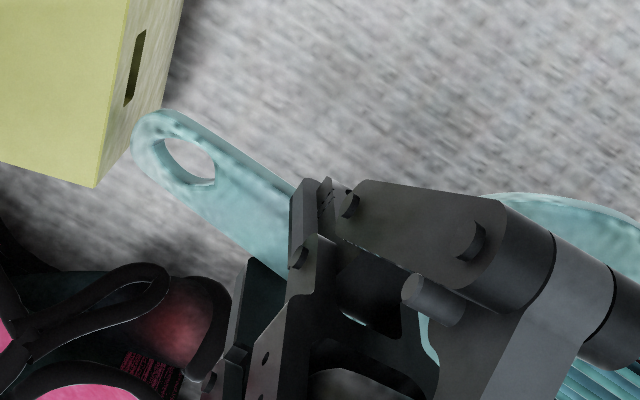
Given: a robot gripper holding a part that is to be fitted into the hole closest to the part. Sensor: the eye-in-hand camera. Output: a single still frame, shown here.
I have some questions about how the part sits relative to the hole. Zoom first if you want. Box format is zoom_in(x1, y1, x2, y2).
zoom_in(30, 0, 310, 280)
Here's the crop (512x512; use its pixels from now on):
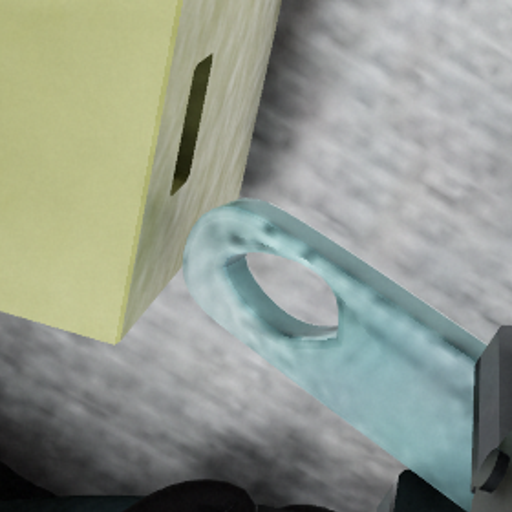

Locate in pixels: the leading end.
(200, 227)

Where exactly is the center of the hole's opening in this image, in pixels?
(191, 125)

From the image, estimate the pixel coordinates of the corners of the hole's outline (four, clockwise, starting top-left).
(194, 66), (214, 51), (188, 179), (169, 199)

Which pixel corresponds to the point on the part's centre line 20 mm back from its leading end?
(308, 303)

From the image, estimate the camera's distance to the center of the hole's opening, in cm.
19.7 cm

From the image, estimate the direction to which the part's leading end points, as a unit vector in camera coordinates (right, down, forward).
[-0.81, -0.58, 0.02]

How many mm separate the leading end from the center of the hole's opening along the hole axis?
4.8 mm

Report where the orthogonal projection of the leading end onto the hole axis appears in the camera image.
(223, 135)

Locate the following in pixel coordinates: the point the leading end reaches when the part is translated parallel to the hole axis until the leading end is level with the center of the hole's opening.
(169, 217)

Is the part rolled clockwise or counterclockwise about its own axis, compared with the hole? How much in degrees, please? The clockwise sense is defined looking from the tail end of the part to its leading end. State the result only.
2° clockwise

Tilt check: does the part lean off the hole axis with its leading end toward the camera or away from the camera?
away

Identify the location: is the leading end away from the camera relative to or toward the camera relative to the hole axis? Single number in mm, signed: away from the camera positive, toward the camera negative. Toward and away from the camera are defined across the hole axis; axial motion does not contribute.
2.6

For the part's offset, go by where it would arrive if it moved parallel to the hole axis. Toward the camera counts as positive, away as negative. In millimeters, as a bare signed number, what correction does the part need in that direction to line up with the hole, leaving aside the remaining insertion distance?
2.6

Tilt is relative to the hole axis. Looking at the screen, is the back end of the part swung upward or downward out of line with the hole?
downward

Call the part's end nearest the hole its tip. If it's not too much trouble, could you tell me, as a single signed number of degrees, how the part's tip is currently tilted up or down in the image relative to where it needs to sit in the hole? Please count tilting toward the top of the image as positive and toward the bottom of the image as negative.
+18°
